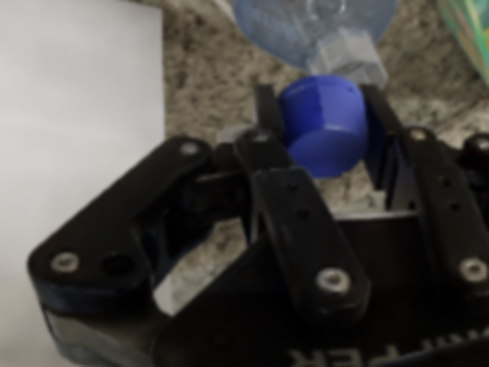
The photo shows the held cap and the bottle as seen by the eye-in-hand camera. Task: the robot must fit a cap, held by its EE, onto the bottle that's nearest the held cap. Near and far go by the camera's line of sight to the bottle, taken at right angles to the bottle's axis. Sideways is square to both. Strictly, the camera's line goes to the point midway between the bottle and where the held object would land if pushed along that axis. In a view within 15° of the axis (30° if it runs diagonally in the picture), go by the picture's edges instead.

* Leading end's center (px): (317, 106)
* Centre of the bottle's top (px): (353, 84)
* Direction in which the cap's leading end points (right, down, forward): [0.00, -0.68, 0.74]
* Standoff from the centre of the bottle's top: 4 mm
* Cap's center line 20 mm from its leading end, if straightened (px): (331, 151)
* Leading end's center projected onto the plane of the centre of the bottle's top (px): (314, 97)

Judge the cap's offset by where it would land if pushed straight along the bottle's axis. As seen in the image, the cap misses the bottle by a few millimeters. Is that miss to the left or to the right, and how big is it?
To the left, 15 mm
